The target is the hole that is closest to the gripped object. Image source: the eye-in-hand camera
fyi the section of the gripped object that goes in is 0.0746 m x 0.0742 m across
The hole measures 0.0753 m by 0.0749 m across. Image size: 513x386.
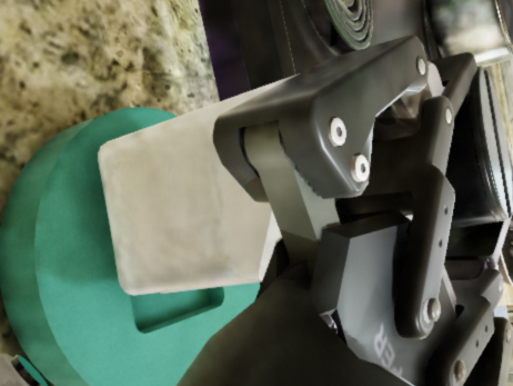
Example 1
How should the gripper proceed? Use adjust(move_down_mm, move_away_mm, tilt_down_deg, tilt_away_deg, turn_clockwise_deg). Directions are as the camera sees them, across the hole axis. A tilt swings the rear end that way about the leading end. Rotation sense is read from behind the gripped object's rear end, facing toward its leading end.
adjust(22.3, 19.0, 1, -1, -1)
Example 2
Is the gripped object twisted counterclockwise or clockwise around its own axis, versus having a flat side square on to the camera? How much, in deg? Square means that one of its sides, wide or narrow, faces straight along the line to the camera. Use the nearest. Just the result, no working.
clockwise, 5.4°
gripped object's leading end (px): (161, 216)
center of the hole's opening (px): (175, 254)
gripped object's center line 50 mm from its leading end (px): (236, 199)
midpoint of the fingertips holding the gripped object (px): (470, 133)
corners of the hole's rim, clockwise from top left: (112, 193), (206, 188), (226, 304), (136, 337)
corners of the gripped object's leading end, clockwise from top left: (93, 145), (194, 152), (215, 272), (118, 296)
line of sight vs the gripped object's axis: 46.0°
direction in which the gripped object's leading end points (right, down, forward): [-0.84, 0.15, 0.52]
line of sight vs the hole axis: 46.2°
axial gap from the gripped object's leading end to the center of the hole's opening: 12.6 mm
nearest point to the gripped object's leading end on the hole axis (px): (191, 252)
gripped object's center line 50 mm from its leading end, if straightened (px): (236, 201)
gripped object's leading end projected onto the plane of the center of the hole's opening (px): (144, 219)
